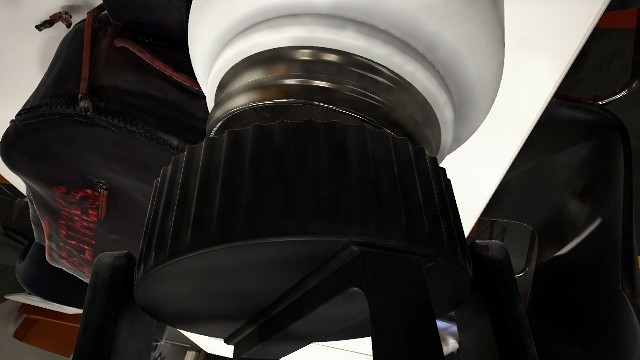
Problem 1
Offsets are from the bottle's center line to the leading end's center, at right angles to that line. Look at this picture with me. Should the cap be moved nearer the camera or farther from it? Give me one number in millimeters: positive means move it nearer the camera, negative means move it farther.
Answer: -3 mm
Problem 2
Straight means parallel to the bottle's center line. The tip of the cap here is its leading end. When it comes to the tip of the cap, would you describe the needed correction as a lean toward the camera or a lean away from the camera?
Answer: Toward
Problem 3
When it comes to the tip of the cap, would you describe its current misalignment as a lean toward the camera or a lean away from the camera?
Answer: Away
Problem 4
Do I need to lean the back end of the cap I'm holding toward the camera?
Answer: No.
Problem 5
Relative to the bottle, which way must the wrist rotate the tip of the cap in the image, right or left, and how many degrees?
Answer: Right, 13.6 degrees
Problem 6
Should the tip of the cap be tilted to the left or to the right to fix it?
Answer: The tip should be tilted to the right.
